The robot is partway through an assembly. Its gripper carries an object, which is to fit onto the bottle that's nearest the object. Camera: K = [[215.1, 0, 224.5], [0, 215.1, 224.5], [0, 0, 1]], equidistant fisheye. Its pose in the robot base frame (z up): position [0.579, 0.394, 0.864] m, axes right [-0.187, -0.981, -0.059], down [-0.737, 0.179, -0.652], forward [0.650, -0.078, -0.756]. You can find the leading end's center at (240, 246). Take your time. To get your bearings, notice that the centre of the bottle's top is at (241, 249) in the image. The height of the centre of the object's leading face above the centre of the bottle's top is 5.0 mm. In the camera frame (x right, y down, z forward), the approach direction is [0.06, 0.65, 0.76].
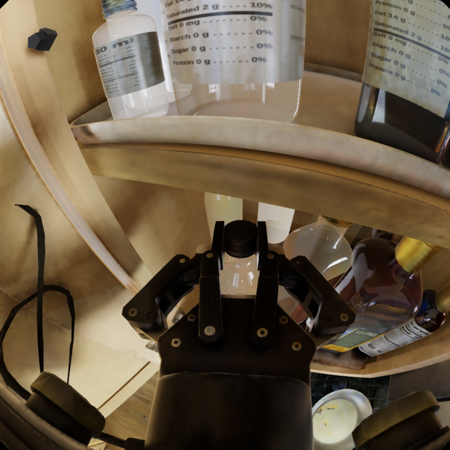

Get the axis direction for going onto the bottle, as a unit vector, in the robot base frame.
[0.00, 0.00, -1.00]

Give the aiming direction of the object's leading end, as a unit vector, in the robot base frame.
[-0.22, 0.05, -0.97]

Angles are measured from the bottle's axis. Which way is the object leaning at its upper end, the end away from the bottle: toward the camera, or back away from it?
Back away from it

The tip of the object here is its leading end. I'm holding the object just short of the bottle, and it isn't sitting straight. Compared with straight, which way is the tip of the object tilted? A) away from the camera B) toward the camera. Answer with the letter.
B

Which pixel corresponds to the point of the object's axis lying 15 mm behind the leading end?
(240, 233)

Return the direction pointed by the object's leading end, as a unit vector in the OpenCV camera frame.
[0.05, 0.81, 0.59]

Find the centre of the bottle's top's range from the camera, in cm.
19.4 cm

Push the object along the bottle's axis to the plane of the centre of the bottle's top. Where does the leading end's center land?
(240, 249)

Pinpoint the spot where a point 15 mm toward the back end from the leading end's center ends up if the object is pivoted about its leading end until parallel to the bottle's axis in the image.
(240, 236)
